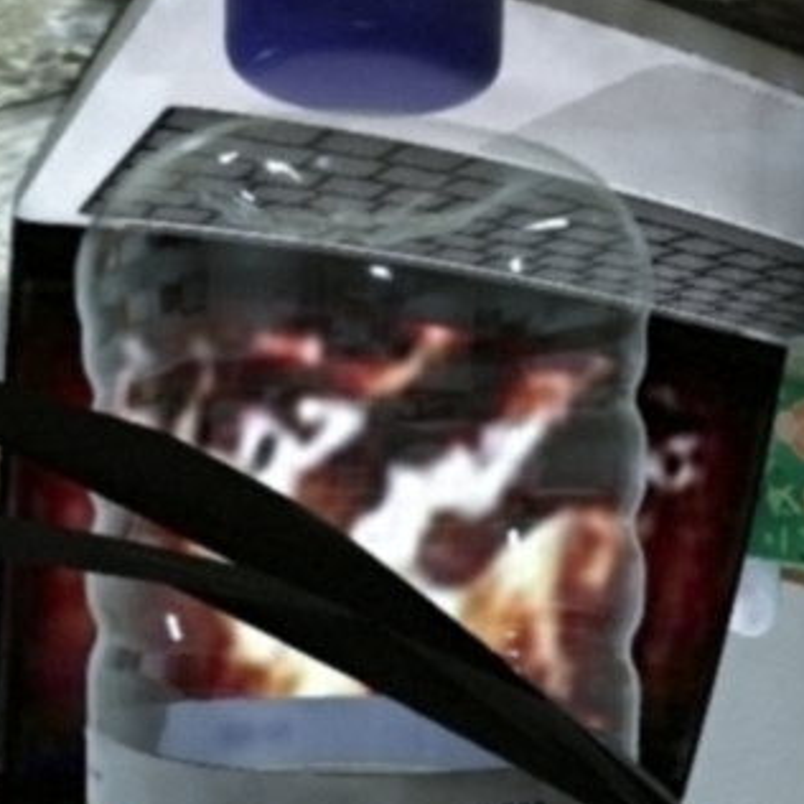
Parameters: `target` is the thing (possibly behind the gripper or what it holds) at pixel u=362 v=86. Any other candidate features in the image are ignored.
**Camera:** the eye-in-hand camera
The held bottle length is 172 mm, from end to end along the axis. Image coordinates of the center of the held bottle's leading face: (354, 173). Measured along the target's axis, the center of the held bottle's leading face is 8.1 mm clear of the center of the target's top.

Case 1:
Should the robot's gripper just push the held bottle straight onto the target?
No. Swing the held bottle's back end 3° left, pivoting on its leading end. Move the held bottle 8.6 mm towards the camera. Then guide it straight on.

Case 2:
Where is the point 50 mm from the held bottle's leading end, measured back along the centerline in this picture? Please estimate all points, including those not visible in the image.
(358, 590)

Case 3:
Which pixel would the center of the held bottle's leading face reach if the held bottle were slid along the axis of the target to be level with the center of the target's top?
(356, 110)

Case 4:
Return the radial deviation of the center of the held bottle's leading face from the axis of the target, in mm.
8.6 mm

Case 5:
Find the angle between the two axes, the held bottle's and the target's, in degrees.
3°
